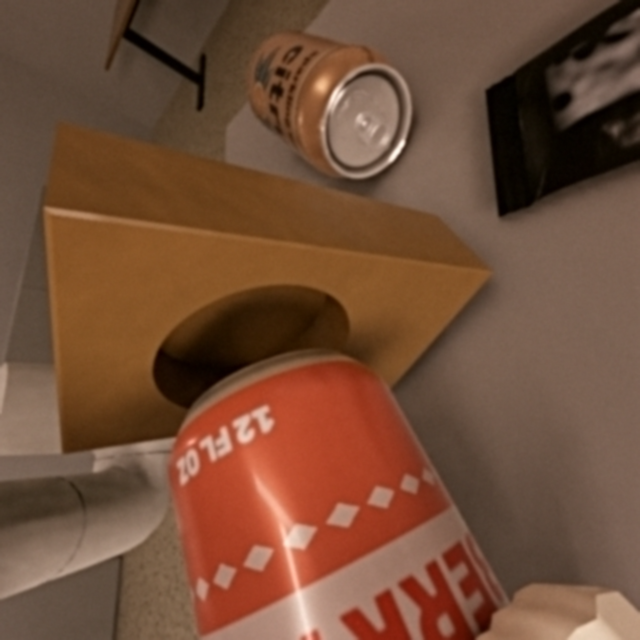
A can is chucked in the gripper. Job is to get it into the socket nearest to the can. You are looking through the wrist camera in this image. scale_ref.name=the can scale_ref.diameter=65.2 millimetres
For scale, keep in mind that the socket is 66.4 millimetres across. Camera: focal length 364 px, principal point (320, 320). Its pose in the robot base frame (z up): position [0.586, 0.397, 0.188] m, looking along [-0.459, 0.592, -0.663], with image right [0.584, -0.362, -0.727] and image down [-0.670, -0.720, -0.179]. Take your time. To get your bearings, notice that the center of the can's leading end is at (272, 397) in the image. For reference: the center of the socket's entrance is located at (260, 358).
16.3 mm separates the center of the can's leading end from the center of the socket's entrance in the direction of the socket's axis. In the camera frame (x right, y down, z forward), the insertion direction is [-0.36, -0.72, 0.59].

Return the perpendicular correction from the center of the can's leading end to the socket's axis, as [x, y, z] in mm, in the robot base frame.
[-0.8, 0.0, -0.9]
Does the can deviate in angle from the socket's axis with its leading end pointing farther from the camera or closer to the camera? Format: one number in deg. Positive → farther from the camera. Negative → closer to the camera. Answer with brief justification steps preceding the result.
If it were straight, the can would be seen about 62° from end-on
It's seen about 68° from end-on
Its rear end leans 68 - 62 = 6° farther from the camera, so its leading end points closer to the camera
Answer: -6
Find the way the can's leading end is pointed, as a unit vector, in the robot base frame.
[0.06, 0.99, 0.10]
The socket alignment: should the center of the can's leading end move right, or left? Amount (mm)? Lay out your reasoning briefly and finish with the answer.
Leading end at (272, 397), socket at (260, 358)
Gap along the axis ≈ 16.3 mm
Pushed straight in, it lands at (258, 356)
Its miss has a component of 0.4 px left
Scale that way ≈ 3.02 px/mm
Offset = 0.4 / 3.02 = 0.1 mm
Answer: right, 0.1 mm
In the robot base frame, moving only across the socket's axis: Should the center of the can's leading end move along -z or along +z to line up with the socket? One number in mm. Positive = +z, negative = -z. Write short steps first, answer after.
Move right ≈ 0.1 mm, along [0.67, 0.00, -0.74]
Move farther from the camera ≈ 1.2 mm, along [-0.74, 0.00, -0.67]
z: 0.1 × -0.74 + 1.2 × -0.67 = -0.9 mm
Answer: -0.9
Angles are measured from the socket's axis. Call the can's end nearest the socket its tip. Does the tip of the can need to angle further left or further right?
Further right
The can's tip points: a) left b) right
a
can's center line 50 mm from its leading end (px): (341, 579)
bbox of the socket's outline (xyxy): [152, 284, 349, 412]
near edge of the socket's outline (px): (237, 291)
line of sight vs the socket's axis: 56°
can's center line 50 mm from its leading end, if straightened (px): (335, 583)
